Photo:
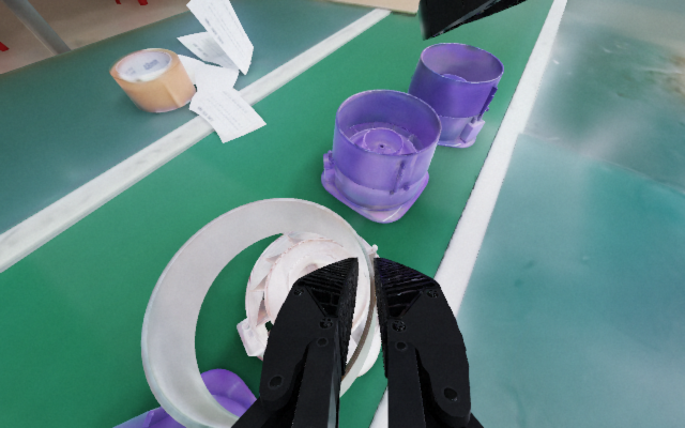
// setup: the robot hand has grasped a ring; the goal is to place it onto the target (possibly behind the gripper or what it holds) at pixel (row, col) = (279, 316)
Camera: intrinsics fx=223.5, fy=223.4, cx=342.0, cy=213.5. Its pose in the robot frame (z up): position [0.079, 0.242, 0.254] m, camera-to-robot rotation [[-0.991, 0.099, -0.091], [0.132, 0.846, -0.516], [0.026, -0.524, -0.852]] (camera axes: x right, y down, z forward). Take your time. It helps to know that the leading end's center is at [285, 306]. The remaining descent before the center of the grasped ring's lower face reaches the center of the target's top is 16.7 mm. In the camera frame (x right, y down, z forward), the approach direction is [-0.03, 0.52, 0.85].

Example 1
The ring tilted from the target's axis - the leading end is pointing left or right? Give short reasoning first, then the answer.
Leading end at [285, 306]
30 mm back along its center line: [273, 293]
If it were straight, that would be at [276, 297]
The difference has a component of 3.3 px left
At about 1.69 px/mm, that's 3.3 / 1.69 = 2.0 mm
Its back end leans asin(2.0 / 30) = 4° that way, so its leading end points right
So: right
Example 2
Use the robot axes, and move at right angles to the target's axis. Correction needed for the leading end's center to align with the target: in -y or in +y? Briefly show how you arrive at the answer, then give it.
Move right ≈ 19.2 mm, along [-0.99, 0.13, 0.00]
Move down in the image ≈ -23.0 mm, along [0.13, 0.99, 0.00]
y: 19.2 × 0.13 + -23.0 × 0.99 = -20.3 mm
So: -y
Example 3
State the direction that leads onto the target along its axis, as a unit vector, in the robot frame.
[0.00, 0.00, -1.00]
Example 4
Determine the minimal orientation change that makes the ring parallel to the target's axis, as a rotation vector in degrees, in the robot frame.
[-5, -3, 0]
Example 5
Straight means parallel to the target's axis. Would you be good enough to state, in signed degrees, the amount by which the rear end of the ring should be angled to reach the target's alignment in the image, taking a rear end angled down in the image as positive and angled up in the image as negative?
+4°
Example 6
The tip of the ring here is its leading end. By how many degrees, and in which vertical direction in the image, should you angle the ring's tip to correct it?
4° up
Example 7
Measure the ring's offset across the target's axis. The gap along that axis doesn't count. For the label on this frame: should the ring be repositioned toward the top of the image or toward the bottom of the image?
Top
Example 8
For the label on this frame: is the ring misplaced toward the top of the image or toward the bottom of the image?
Bottom
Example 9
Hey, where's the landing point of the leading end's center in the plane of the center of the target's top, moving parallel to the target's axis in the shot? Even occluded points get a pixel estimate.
[289, 309]
